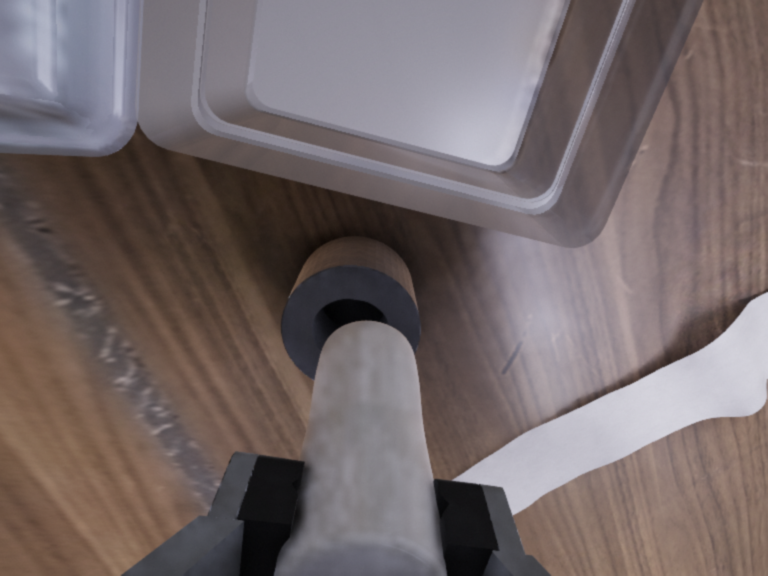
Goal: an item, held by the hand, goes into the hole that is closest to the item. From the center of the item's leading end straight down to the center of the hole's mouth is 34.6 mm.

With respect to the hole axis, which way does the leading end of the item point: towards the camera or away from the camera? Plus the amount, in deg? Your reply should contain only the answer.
towards, 1.3°

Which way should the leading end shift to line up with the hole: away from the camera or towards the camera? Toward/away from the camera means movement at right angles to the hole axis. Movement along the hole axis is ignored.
away
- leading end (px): [367, 357]
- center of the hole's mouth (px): [351, 332]
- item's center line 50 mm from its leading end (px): [364, 470]
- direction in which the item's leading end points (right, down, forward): [-0.02, -0.39, 0.92]
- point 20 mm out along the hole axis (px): [348, 356]
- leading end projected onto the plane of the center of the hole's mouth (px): [369, 314]
